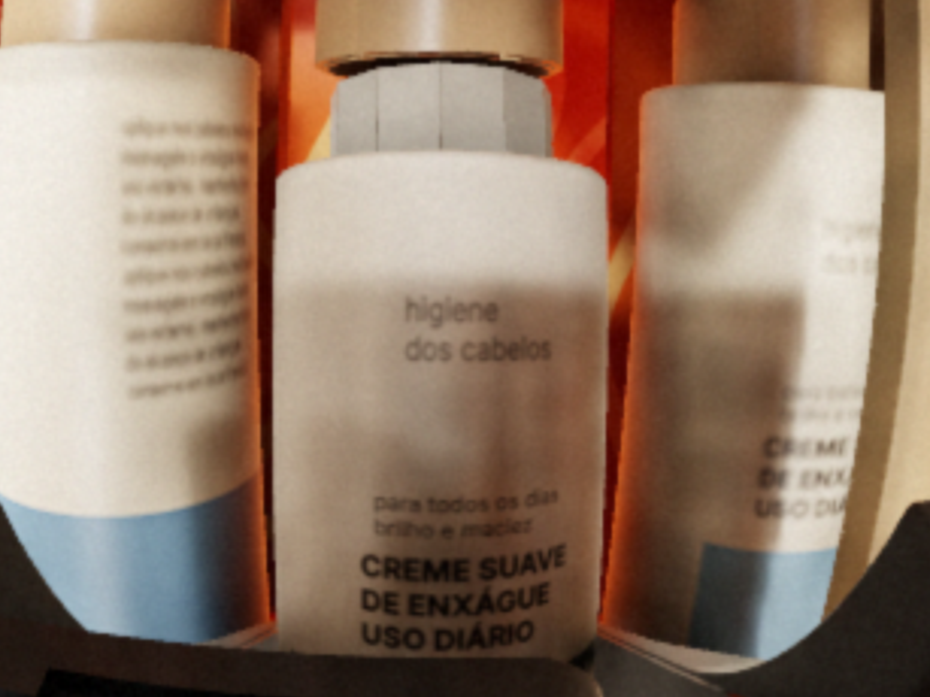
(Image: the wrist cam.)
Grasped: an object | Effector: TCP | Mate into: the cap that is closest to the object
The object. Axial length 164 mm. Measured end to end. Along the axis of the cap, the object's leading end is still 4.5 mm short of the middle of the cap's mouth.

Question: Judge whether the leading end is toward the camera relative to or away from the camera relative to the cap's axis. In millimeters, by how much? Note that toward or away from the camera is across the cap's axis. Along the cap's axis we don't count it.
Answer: Hard to tell from this view: somewhere between 13.0 mm toward and 7.0 mm away. A closer look or another angle would help.
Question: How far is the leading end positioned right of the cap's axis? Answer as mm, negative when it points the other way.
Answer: 0.5
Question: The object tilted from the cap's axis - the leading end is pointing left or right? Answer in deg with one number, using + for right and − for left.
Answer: 0
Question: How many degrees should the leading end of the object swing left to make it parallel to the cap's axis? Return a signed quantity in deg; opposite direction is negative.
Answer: 0
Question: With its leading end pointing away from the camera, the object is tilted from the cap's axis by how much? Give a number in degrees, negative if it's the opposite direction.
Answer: 10
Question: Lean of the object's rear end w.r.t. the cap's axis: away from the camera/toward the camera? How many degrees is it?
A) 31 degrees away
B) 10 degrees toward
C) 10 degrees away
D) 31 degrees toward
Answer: B
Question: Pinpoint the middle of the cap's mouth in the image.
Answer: [438, 71]
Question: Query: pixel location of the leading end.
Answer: [441, 95]
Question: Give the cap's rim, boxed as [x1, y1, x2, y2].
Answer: [328, 56, 549, 83]
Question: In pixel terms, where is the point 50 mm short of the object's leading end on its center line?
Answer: [439, 375]
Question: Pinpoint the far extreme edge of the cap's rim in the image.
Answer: [438, 83]
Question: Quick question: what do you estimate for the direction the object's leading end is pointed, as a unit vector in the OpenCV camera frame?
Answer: [0.01, -1.00, 0.07]
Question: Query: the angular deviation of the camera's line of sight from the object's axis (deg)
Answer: 75 degrees
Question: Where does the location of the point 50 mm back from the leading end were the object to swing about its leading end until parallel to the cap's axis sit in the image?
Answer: [437, 367]
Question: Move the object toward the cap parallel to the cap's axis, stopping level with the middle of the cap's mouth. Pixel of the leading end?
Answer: [441, 70]
